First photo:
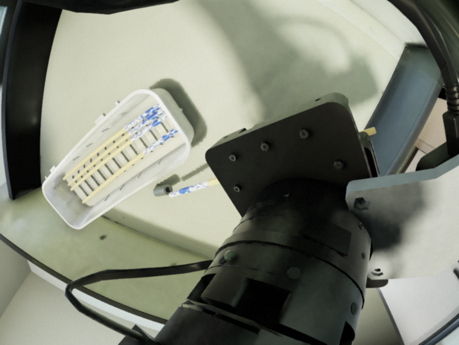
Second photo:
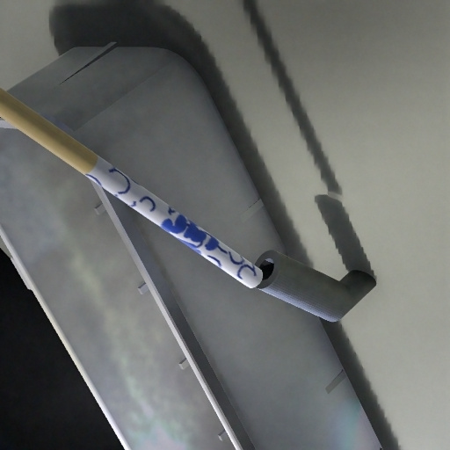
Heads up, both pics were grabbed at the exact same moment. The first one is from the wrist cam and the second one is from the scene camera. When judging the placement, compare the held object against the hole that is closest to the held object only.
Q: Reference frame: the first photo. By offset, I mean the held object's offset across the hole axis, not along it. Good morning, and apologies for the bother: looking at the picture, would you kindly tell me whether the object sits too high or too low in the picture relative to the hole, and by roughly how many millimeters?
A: Too low, by 7.8 mm
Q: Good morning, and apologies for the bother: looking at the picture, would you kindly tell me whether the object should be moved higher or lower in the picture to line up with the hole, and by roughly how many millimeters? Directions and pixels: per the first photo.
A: Higher, by 7.8 mm
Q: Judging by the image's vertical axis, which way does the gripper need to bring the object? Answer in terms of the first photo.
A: Up
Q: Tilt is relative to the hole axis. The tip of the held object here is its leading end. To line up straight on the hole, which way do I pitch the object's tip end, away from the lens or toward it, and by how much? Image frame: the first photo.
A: Away from the lens, 6.9°
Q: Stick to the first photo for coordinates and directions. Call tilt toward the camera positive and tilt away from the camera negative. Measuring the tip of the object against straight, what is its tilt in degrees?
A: +6.9°
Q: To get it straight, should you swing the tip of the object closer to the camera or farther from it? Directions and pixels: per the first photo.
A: farther
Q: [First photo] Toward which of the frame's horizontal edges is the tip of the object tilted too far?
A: Toward the bottom edge
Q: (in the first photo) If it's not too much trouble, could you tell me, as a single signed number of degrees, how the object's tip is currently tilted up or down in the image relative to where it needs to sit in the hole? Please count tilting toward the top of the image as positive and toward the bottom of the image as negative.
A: -4.6°
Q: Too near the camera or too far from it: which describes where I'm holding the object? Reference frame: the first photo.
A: Too near the camera.
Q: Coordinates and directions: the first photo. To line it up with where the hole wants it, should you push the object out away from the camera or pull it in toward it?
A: Push out
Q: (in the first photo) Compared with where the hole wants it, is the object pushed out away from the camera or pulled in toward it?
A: Pulled in
